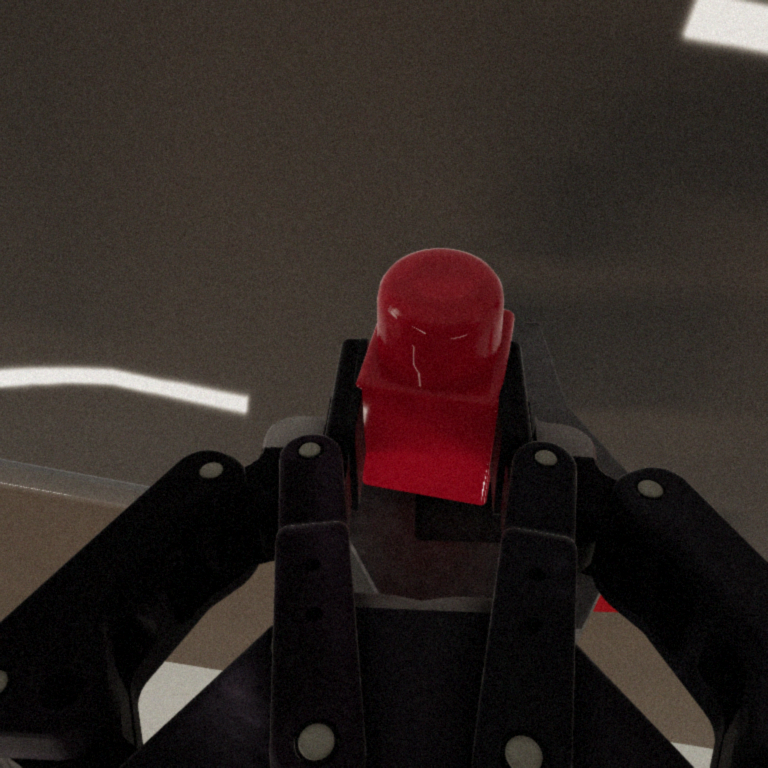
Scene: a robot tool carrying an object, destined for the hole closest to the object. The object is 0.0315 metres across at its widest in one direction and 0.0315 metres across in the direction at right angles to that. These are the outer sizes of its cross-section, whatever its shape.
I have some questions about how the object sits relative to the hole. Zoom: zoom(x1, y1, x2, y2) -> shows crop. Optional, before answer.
zoom(290, 230, 710, 650)
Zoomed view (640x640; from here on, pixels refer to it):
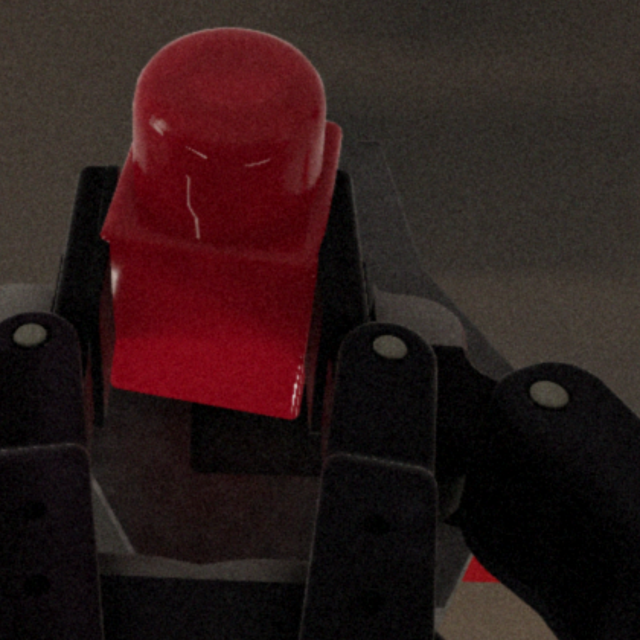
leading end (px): [219, 329]
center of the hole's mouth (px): [288, 390]
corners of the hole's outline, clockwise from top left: [193, 311], [376, 316], [395, 479], [189, 472]
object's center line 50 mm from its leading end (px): [228, 111]
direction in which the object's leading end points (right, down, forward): [0.02, 0.67, 0.74]
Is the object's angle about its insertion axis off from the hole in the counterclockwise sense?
No.
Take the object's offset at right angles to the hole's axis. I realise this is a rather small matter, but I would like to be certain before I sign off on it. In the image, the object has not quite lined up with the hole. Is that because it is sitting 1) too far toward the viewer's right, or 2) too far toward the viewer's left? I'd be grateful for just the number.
2
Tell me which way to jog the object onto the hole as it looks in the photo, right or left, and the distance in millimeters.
Right, 13.1 millimeters
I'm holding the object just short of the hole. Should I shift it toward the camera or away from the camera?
I should shift it toward the camera.
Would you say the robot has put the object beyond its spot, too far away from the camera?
Yes
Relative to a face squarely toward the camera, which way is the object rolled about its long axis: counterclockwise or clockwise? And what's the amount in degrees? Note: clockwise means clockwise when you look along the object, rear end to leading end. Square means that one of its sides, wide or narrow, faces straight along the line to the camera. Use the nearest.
clockwise, 8°
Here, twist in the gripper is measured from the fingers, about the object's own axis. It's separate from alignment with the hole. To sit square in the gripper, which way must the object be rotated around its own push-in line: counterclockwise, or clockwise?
It must be rotated counterclockwise, by 10 degrees.
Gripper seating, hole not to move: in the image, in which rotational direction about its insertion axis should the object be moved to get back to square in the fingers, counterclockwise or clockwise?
Counterclockwise
